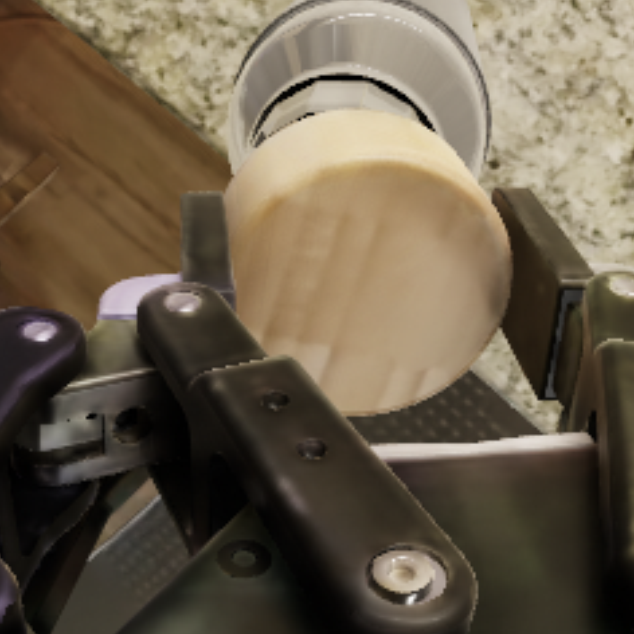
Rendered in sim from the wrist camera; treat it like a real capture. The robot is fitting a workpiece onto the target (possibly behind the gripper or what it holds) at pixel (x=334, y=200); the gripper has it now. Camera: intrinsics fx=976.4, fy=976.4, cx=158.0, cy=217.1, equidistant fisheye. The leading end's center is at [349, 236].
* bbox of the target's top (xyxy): [235, 102, 436, 294]
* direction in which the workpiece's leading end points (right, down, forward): [0.02, -0.41, 0.91]
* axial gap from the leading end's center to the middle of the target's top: 26 mm
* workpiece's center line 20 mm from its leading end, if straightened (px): [337, 280]
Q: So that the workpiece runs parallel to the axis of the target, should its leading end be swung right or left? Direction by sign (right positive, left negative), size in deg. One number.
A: 15
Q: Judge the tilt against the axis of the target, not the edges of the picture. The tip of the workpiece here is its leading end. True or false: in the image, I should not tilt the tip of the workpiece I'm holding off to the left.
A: True
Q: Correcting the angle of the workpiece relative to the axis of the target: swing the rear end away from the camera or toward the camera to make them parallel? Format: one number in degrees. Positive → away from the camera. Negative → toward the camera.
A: 0
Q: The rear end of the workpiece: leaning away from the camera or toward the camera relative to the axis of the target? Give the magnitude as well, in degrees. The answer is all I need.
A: 0°
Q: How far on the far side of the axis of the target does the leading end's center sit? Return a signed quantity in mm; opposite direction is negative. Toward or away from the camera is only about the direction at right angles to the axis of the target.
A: -4
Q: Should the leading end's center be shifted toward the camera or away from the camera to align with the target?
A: away
